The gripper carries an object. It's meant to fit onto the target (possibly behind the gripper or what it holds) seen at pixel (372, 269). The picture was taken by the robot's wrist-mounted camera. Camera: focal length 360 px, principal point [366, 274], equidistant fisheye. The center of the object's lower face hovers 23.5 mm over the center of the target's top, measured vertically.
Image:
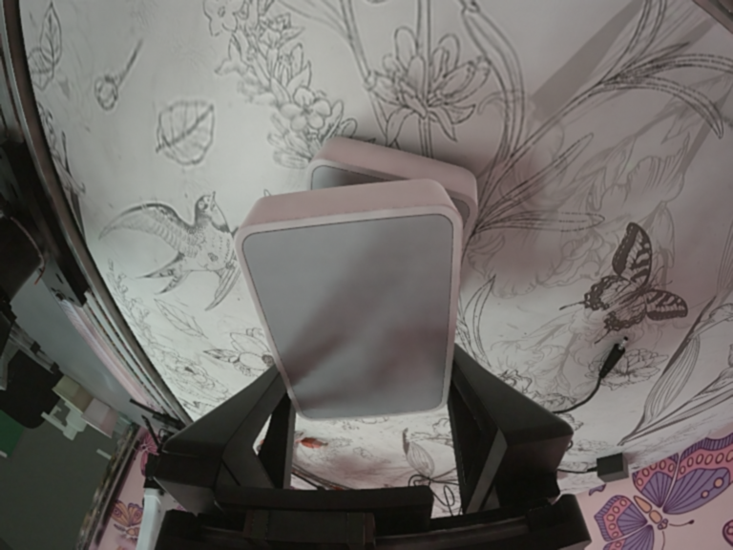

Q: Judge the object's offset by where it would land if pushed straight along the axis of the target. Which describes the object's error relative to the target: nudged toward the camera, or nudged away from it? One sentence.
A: It's nudged toward the camera.
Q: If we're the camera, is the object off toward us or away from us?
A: toward us
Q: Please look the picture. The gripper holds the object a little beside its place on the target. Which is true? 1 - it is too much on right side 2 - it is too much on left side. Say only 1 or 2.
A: 2
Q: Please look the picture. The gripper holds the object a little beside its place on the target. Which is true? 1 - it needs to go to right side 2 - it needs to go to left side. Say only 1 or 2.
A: 1
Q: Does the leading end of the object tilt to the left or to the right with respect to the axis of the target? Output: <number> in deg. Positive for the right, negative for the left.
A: -12
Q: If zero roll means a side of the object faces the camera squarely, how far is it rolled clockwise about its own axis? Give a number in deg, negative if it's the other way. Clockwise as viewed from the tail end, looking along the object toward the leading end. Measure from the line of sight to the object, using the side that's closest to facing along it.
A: -5
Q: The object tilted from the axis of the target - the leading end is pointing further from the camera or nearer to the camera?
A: Further
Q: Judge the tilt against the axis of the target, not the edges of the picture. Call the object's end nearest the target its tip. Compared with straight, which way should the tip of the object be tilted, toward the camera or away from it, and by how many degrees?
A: Toward the camera, 14°
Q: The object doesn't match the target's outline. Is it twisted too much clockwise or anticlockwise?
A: anticlockwise
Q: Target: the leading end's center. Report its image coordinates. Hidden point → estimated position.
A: [360, 302]
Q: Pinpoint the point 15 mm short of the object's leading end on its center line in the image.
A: [360, 329]
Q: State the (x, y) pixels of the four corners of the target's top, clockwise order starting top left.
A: [305, 153], [485, 200], [416, 346], [300, 314]
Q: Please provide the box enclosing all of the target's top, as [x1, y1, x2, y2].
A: [300, 153, 485, 346]
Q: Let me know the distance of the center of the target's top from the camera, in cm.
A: 16.1 cm
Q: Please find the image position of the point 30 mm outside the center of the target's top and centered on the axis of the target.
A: [356, 322]
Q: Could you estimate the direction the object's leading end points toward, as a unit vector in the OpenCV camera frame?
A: [-0.03, -0.57, 0.82]
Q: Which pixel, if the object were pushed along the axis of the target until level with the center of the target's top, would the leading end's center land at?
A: [372, 262]
